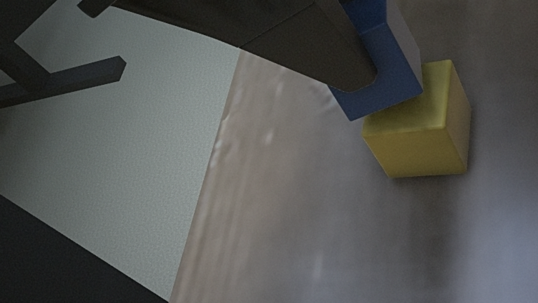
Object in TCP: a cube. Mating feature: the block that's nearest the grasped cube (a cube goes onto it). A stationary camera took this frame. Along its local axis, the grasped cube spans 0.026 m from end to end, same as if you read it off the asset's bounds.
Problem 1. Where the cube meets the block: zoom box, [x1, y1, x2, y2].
[270, 0, 490, 220]
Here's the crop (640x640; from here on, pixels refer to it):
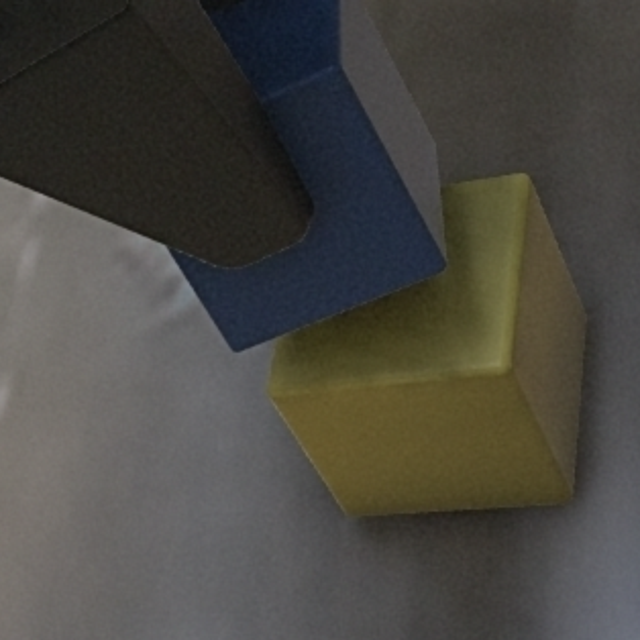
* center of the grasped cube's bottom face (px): (337, 248)
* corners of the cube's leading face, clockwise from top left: (241, 228), (437, 144), (450, 273), (233, 358)
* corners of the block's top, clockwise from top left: (296, 203), (530, 167), (509, 369), (261, 394)
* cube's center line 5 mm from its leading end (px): (317, 213)
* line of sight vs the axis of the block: 43°
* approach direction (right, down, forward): [0.47, 0.55, 0.69]
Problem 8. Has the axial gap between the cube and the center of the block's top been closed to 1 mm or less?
no
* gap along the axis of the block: 8 mm
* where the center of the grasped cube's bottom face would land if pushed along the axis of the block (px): (361, 291)
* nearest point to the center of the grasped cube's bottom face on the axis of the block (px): (372, 237)
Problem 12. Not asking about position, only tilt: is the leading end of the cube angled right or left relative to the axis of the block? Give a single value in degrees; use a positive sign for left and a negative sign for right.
-1
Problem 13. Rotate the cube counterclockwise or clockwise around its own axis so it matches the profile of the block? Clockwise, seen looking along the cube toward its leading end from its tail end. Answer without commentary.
clockwise
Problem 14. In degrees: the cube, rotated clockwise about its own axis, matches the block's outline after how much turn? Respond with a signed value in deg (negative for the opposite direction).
+14
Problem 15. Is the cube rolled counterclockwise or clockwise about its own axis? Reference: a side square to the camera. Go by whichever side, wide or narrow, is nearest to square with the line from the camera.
clockwise
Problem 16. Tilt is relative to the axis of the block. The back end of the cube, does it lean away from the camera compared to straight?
Yes
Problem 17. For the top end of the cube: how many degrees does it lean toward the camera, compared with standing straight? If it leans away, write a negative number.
-15°
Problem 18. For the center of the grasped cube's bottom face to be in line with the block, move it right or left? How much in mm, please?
right, 4 mm
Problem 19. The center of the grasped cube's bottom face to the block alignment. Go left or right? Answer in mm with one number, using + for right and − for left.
+4
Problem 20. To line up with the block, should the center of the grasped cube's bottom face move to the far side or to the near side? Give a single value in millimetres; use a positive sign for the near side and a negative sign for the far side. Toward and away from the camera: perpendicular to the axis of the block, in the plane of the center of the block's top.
+1
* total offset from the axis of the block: 4 mm
